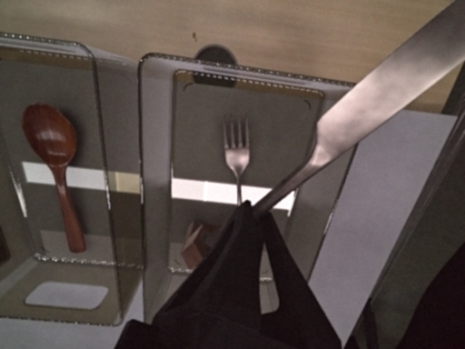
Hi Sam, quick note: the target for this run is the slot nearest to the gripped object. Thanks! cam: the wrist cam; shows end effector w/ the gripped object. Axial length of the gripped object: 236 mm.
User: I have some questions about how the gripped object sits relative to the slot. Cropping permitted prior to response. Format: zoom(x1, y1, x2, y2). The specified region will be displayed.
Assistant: zoom(150, 220, 250, 320)
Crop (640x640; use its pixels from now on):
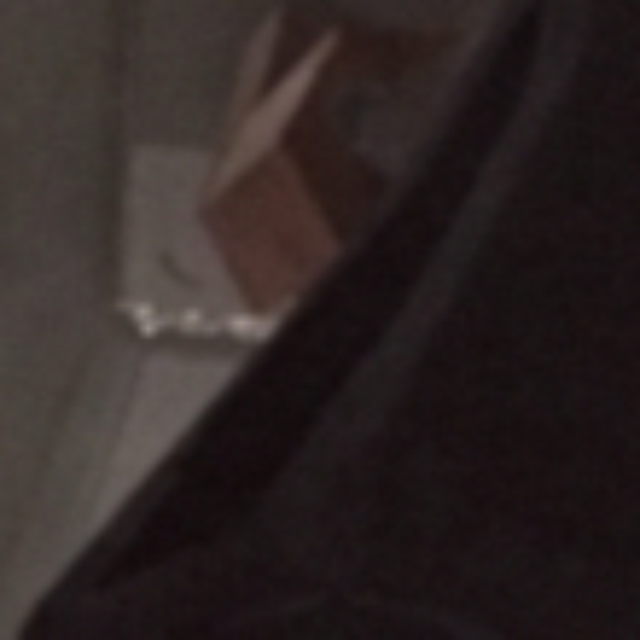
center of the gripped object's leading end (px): x=393, y=164
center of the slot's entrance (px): x=406, y=140
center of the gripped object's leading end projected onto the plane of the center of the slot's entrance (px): x=387, y=169
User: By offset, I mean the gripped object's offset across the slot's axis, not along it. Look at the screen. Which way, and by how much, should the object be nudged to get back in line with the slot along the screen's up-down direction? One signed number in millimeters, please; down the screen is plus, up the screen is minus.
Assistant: -4 mm
